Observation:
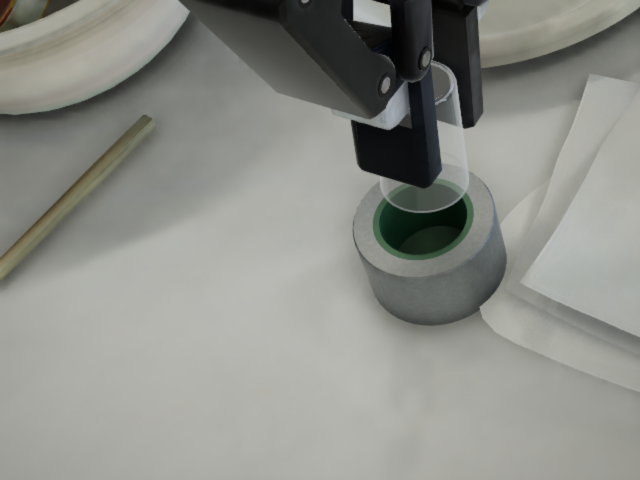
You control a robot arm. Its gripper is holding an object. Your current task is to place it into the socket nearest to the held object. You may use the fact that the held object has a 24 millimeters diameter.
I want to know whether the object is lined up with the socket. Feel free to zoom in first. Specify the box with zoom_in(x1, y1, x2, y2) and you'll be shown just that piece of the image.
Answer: zoom_in(330, 70, 530, 270)
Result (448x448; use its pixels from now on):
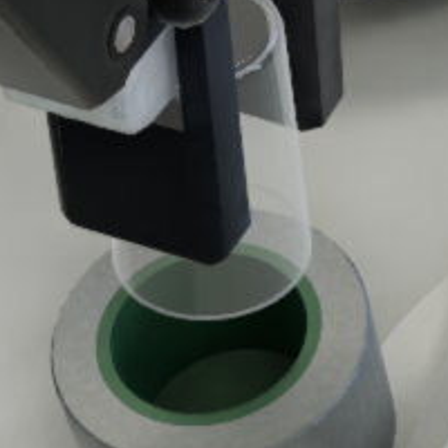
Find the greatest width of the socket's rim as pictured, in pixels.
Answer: 201
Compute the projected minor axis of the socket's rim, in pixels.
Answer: 156
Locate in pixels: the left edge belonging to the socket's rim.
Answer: (112, 361)
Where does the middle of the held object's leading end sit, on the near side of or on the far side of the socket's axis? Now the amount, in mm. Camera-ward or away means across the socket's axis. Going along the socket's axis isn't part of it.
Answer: 5.4 mm to the near side
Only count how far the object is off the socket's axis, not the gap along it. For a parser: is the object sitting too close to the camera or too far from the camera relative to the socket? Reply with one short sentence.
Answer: It is too close to the camera.
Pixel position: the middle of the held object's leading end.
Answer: (211, 250)
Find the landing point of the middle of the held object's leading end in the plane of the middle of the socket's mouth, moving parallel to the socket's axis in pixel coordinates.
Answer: (243, 356)
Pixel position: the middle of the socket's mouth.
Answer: (207, 332)
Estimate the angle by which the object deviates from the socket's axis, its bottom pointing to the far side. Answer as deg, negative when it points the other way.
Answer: -7
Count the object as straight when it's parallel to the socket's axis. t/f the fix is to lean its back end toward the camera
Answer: true
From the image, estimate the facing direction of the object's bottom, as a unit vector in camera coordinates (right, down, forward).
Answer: [0.12, 0.70, 0.70]
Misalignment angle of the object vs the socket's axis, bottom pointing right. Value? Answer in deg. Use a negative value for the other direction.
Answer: -8
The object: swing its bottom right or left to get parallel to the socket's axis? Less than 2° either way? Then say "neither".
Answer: right
